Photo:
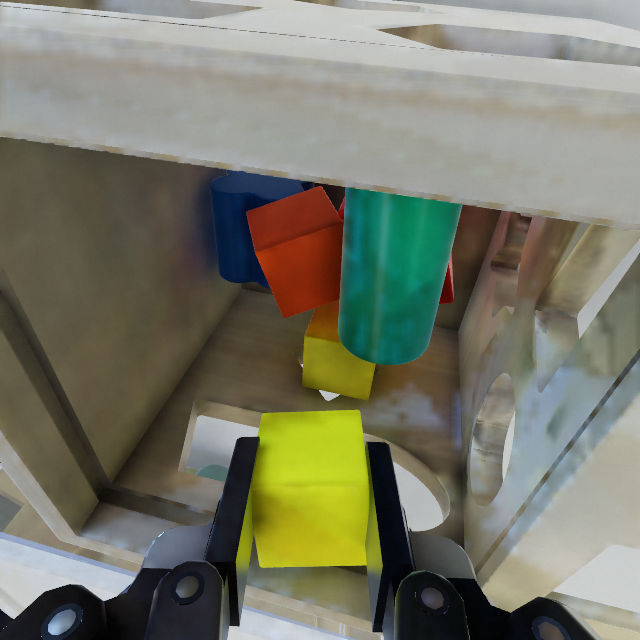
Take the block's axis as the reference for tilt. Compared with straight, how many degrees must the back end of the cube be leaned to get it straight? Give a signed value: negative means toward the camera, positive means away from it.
+16°
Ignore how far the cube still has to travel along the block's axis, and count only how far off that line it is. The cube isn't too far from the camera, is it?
No, it isn't.
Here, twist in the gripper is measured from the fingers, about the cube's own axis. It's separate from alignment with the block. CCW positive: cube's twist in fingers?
+6°
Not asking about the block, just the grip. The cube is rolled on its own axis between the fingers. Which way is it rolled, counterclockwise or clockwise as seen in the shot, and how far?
Counterclockwise, 6°
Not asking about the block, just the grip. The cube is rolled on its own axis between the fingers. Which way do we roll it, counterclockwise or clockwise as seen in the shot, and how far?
Clockwise, 6°
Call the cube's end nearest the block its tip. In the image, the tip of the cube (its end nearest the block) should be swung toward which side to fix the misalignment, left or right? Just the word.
right
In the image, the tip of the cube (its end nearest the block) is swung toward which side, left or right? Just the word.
left
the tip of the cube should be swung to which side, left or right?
right
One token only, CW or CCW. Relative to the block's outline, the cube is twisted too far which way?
CCW
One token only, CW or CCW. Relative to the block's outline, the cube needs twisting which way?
CW
